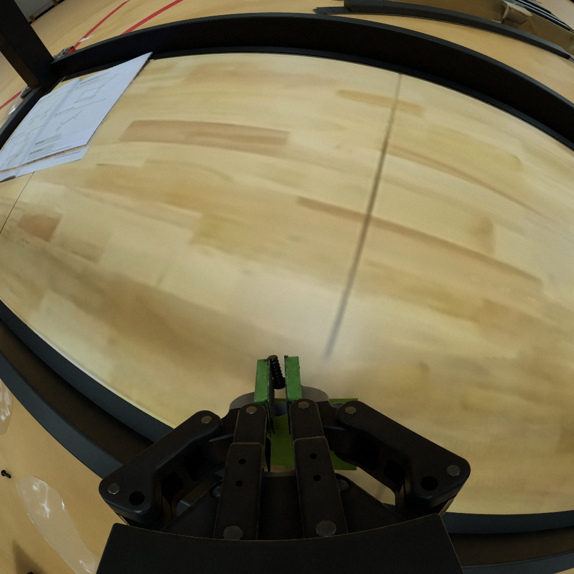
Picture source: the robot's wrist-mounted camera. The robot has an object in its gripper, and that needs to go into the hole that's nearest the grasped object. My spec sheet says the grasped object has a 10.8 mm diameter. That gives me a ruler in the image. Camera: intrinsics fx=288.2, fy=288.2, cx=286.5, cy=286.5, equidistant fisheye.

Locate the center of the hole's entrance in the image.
(279, 409)

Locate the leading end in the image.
(280, 387)

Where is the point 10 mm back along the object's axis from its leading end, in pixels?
(276, 371)

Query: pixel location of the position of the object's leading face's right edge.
(288, 384)

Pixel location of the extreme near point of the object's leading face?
(281, 390)

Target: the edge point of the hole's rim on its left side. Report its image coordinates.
(269, 411)

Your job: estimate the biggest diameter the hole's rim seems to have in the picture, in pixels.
22

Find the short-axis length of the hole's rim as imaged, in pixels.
13

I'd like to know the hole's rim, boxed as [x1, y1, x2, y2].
[269, 402, 290, 416]

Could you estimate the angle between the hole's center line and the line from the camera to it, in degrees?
52

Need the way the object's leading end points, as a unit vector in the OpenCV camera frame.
[0.23, 0.96, 0.15]

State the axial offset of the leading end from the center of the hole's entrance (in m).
0.011

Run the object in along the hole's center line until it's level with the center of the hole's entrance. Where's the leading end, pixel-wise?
(284, 402)

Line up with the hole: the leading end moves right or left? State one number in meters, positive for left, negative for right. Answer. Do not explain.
0.004

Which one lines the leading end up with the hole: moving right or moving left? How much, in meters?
0.004 m left

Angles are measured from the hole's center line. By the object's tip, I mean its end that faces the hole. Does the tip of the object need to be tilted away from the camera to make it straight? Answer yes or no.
yes

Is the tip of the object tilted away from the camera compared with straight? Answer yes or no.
no

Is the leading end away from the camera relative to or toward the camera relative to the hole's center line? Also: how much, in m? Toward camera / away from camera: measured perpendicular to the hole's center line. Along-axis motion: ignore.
0.006 m away

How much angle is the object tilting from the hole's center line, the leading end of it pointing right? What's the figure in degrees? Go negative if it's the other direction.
1
